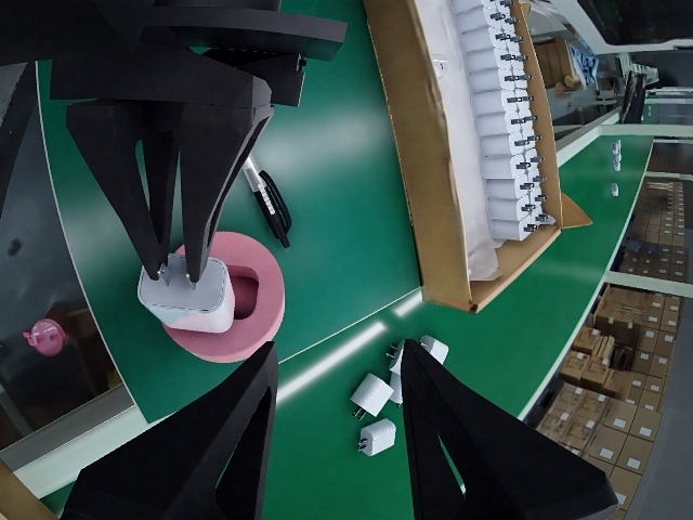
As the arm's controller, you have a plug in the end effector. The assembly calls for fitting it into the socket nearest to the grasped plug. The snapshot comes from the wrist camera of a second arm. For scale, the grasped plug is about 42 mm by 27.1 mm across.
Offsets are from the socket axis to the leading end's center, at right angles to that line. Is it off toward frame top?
No
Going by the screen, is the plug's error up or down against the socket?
The error is down on the screen.
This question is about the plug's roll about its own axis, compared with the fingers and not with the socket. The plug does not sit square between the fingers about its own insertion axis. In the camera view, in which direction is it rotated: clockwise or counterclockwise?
Counterclockwise
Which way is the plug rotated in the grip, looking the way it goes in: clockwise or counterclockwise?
counterclockwise
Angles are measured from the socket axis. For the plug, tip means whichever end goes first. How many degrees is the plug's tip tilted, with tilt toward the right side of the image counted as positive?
-4°
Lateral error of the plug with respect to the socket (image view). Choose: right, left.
Left
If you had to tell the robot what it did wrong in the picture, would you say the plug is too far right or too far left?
I'd say it's too far left.
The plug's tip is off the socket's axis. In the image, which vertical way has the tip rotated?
Up
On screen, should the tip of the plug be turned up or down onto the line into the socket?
down
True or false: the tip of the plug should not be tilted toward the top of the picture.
True
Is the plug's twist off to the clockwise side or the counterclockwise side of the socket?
counterclockwise
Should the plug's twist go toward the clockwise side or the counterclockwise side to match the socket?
clockwise
